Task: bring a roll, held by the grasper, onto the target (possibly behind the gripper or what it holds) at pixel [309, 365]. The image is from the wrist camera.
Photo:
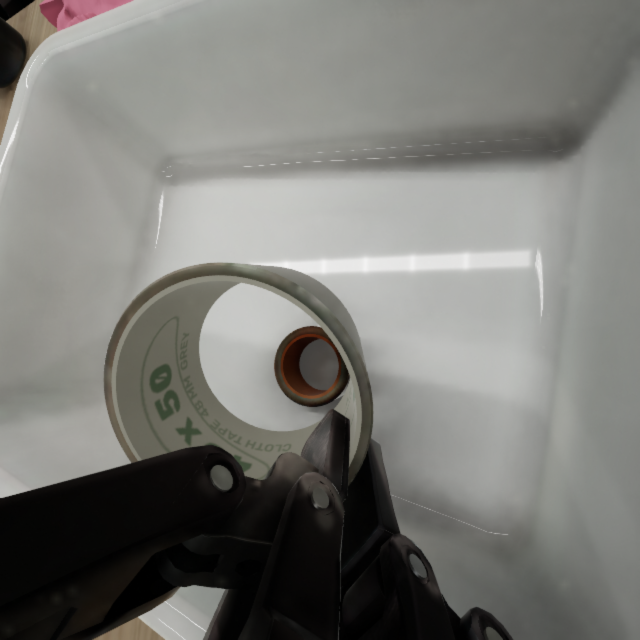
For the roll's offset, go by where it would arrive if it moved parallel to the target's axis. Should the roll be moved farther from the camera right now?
No

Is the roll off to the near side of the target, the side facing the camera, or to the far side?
far

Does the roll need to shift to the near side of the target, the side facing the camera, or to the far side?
near

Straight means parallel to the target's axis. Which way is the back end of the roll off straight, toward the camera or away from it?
Toward the camera, by 13.0°.

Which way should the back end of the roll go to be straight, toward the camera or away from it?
Away from the camera, by 13.0°.

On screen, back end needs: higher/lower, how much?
Higher, 18.8°

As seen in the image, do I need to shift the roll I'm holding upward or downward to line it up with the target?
downward

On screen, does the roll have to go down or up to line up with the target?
Down

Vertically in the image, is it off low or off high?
High
